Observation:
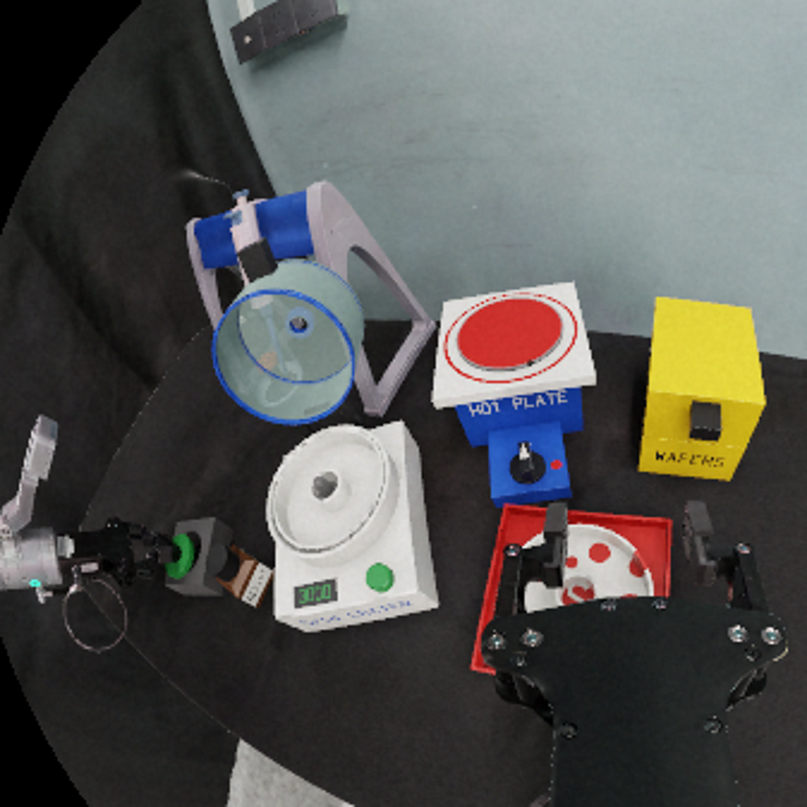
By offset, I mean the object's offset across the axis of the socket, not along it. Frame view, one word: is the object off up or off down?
down
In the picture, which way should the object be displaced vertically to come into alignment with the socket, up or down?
Up
